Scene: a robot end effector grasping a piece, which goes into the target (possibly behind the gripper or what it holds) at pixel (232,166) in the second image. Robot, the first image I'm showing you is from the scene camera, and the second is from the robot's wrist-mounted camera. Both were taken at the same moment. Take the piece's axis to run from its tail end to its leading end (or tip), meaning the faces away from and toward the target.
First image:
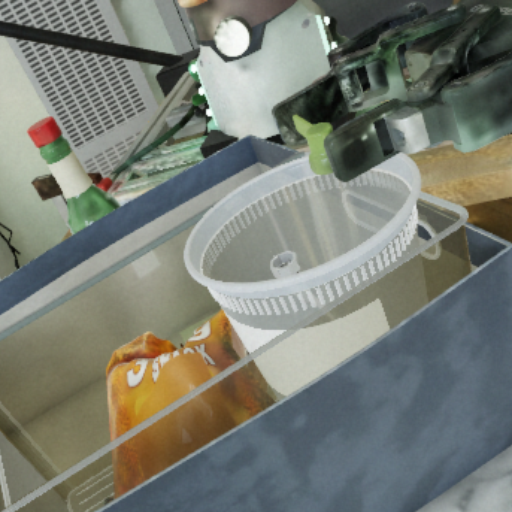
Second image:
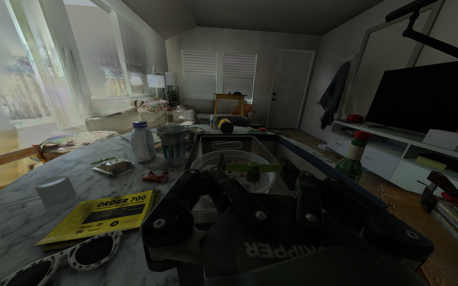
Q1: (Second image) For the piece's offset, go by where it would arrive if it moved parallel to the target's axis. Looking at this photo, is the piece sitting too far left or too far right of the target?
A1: It's sitting too far right.
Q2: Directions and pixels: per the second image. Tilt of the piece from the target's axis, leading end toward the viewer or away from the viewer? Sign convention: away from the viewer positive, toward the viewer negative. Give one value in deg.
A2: 1
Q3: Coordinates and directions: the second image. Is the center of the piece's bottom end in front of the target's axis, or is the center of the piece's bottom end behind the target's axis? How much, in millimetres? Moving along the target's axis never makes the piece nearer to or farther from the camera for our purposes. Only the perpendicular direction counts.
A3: 25.5 mm in front
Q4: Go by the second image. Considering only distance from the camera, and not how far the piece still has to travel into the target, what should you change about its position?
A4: Move it farther from the camera
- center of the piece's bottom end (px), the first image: (329, 168)
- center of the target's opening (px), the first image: (294, 210)
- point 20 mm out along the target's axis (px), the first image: (280, 173)
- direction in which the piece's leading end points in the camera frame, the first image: [0.37, 0.72, 0.59]
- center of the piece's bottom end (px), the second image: (252, 179)
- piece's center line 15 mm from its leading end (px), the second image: (253, 168)
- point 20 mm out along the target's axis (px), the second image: (233, 153)
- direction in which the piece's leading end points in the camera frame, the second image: [-0.02, 0.93, 0.37]
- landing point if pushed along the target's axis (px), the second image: (252, 179)
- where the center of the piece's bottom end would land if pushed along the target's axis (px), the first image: (329, 168)
